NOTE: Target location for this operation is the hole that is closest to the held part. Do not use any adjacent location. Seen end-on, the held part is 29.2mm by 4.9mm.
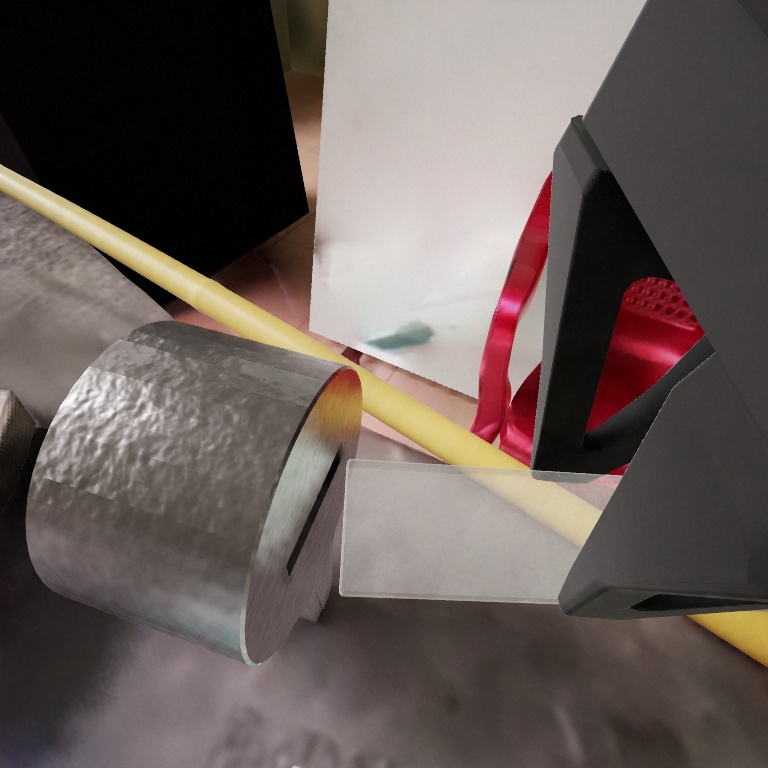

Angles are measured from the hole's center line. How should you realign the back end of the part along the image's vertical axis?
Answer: Tilt it down
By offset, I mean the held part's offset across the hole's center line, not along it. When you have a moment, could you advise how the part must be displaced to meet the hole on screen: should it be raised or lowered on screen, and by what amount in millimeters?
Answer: Raised, 2 mm
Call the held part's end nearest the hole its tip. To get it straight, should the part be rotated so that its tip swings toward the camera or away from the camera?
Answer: Away from the camera
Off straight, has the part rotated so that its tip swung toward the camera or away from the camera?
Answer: Toward the camera
